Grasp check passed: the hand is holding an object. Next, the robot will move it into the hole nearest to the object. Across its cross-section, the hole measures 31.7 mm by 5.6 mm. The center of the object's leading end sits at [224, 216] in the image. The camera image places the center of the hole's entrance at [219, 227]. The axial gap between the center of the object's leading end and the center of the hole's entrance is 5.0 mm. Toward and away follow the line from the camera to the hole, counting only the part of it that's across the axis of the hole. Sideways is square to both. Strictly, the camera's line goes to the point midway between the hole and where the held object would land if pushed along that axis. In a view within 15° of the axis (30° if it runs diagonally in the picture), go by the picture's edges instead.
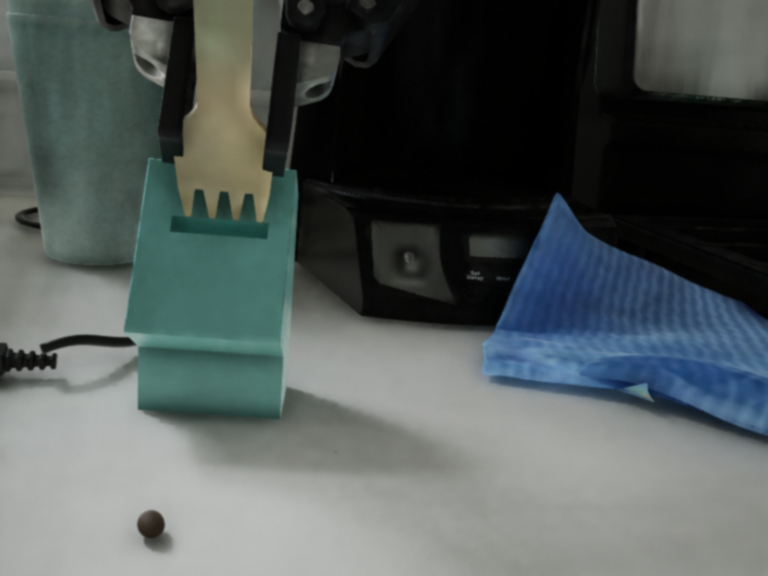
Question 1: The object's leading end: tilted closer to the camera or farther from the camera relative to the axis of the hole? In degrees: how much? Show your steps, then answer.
Leading end at [224, 216]
50 mm back along its center line: [224, 105]
If it were straight, that would be at [203, 151]
The difference has a component of 42.0 px farther from the camera
At about 3.39 px/mm, that's 42.0 / 3.39 = 12.4 mm
Its tail end leans asin(12.4 / 50) = 14° that way, so its leading end points closer to the camera
Final answer: 14 degrees closer
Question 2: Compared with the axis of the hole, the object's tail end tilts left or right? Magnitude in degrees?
11 degrees right
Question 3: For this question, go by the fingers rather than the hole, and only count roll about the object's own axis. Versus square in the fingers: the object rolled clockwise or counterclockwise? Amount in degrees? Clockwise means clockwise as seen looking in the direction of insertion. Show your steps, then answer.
Across its leading end, its midline runs from [184, 213] to [263, 219]
Square in the fingers, that would run from [185, 212] to [263, 220]
So it's rolled about 1° counterclockwise
Final answer: 1 degree counterclockwise
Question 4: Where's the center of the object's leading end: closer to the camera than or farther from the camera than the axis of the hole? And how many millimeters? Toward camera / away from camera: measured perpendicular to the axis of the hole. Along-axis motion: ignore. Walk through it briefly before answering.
Leading end at [224, 216], hole at [219, 227]
Gap along the axis ≈ 5.0 mm
Pushed straight in, it lands at [226, 221]
Its miss has a component of 3.3 px farther from the camera
Scale that way ≈ 2.87 px/mm
Offset = 3.3 / 2.87 = 1.1 mm
Final answer: 1.1 mm farther
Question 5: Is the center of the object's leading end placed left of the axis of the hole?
no
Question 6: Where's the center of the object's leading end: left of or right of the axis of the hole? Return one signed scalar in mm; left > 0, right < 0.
-2.6
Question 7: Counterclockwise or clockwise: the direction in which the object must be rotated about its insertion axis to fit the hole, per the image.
clockwise
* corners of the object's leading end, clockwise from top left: [185, 210], [263, 217], [263, 222], [184, 215]
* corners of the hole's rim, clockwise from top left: [171, 215], [268, 223], [267, 239], [169, 231]
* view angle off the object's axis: 37 degrees
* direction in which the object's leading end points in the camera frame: [-0.16, 0.54, 0.83]
